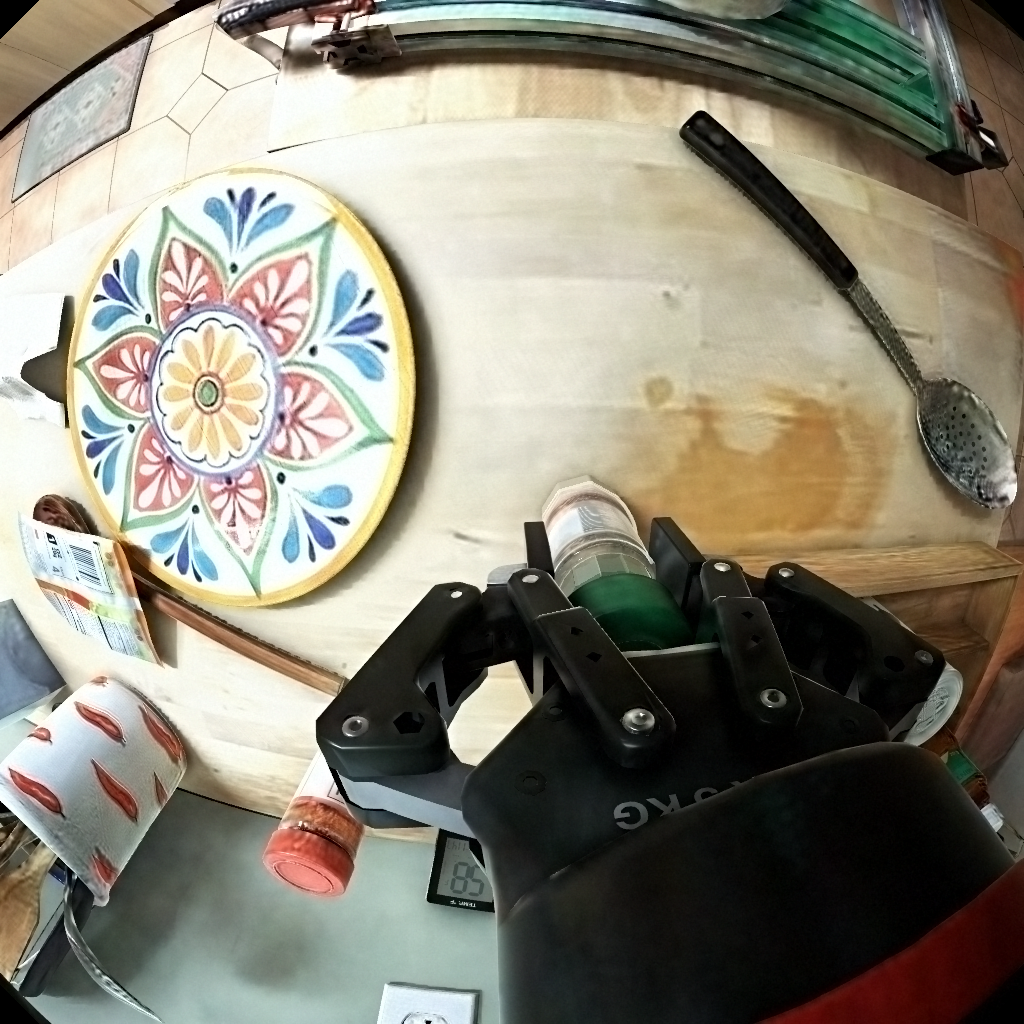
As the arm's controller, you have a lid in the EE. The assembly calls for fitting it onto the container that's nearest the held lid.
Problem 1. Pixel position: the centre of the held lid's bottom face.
(615, 626)
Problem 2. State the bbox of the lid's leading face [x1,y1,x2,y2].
[551, 572, 678, 672]
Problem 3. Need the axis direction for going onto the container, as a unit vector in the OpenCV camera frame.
[0.04, -0.30, 0.95]
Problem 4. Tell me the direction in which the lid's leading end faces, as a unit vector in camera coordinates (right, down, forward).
[-0.01, -0.44, 0.90]
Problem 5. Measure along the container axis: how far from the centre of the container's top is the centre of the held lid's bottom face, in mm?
8.5 mm
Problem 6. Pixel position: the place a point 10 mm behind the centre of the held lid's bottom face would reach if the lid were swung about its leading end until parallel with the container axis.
(621, 644)
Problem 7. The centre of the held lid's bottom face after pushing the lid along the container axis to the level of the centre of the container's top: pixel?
(611, 613)
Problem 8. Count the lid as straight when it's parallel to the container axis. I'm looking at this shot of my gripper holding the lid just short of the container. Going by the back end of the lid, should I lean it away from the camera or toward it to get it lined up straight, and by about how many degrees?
Toward the camera, 9°
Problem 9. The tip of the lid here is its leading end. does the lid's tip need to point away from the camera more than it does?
yes
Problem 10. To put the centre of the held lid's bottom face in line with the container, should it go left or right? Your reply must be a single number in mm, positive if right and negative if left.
0.0
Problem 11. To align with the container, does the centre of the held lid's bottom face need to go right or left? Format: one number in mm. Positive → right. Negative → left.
0.0
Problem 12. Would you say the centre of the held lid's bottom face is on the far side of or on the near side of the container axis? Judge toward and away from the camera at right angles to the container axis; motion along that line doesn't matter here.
near side
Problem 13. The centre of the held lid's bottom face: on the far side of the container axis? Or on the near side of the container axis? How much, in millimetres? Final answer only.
near side, 2.2 mm
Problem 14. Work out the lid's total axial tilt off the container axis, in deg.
9°
